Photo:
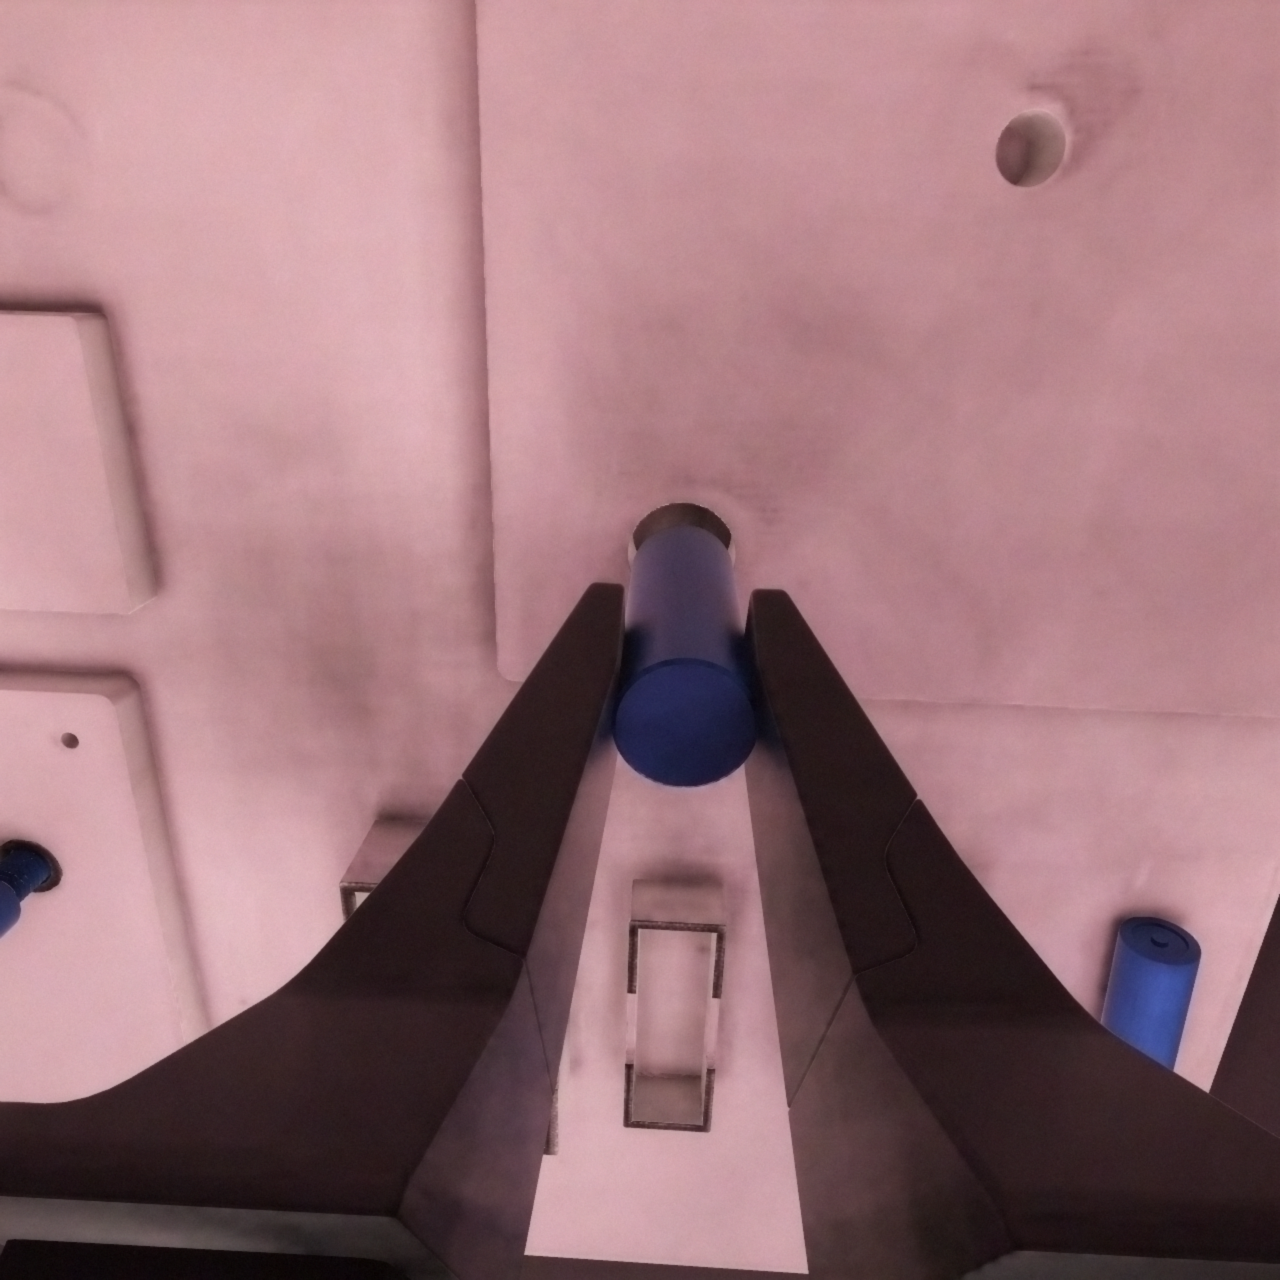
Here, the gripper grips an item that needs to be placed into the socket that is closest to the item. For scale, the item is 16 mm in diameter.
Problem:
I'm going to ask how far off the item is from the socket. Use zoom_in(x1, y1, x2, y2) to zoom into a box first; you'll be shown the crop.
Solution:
zoom_in(550, 430, 900, 780)
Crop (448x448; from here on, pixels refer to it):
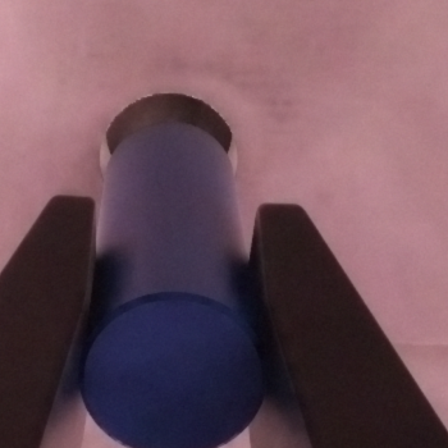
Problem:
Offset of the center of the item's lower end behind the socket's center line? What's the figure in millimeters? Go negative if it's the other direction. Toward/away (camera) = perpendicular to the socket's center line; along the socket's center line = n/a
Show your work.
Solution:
Leading end at (169,182), socket at (168,161)
Gap along the axis ≈ 3.3 mm
Pushed straight in, it lands at (169,174)
Its miss has a component of 13.7 px away from the viewer
Scale that way ≈ 7.63 px/mm
Offset = 13.7 / 7.63 = 1.8 mm
Final answer: 1.8
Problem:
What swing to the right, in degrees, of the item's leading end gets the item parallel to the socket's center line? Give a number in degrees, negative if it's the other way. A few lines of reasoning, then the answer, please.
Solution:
Leading end at (169,182)
50 mm back along its center line: (172,379)
If it were straight, that would be at (167,364)
The difference has a component of 5.8 px to the right
At about 11.95 px/mm, that's 5.8 / 11.95 = 0.5 mm
Its rear end leans asin(0.5 / 50) = 1° that way, so its leading end points to the left
Final answer: 1
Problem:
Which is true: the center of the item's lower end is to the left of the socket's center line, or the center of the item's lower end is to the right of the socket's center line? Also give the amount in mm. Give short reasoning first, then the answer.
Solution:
Leading end at (169,182), socket at (168,161)
Gap along the axis ≈ 3.3 mm
Pushed straight in, it lands at (169,174)
Its miss has a component of 1.1 px to the right
Scale that way ≈ 7.96 px/mm
Offset = 1.1 / 7.96 = 0.1 mm
Final answer: 0.1 mm right
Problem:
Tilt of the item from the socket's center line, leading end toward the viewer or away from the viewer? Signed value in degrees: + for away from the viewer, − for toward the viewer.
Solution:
-2
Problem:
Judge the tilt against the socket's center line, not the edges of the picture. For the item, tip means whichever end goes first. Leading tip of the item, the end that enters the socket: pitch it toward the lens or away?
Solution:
Away
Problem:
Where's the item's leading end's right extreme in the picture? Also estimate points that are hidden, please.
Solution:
(234,183)
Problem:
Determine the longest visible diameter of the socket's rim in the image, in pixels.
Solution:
137
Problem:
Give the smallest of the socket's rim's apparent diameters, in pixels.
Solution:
132
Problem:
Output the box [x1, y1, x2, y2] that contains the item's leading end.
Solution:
[104, 119, 234, 242]
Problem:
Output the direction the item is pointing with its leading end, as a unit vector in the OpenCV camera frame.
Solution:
[0.04, -0.40, 0.92]
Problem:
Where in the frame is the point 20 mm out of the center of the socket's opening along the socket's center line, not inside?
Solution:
(167,213)
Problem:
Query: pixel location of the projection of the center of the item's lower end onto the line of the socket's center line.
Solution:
(168,168)
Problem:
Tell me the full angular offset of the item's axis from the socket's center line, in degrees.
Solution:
2
